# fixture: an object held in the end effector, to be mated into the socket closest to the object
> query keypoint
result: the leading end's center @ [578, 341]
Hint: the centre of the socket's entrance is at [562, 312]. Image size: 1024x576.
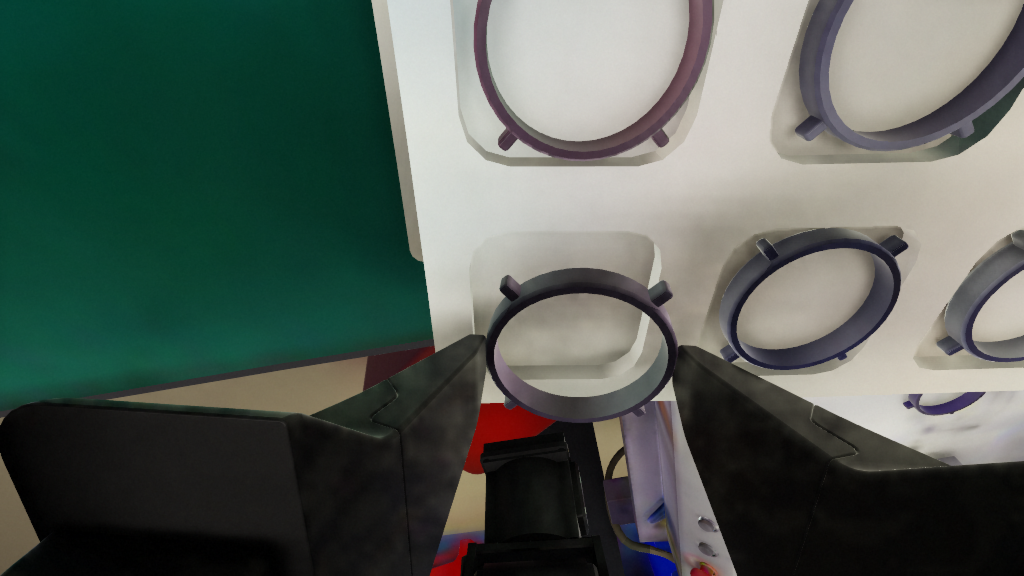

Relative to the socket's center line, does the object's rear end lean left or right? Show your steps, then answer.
Leading end at [578, 341]
10 mm back along its center line: [579, 370]
If it were straight, that would be at [584, 370]
The difference has a component of 4.5 px left
At about 4.24 px/mm, that's 4.5 / 4.24 = 1.1 mm
Its rear end leans asin(1.1 / 10) = 6° that way, so its leading end points right
Answer: Left
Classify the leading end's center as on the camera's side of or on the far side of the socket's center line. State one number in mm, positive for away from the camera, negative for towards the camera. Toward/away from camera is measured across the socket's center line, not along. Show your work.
Leading end at [578, 341], socket at [562, 312]
Gap along the axis ≈ 13.2 mm
Pushed straight in, it lands at [571, 310]
Its miss has a component of 0.4 px towards the camera
Scale that way ≈ 2.8 px/mm
Offset = 0.4 / 2.8 = 0.1 mm
Answer: -0.1
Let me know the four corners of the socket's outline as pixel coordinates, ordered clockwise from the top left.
[466, 229], [671, 229], [636, 379], [474, 380]
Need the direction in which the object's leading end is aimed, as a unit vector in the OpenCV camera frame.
[0.08, -0.58, 0.81]
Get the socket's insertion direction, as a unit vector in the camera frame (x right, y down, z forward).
[-0.02, -0.57, 0.82]
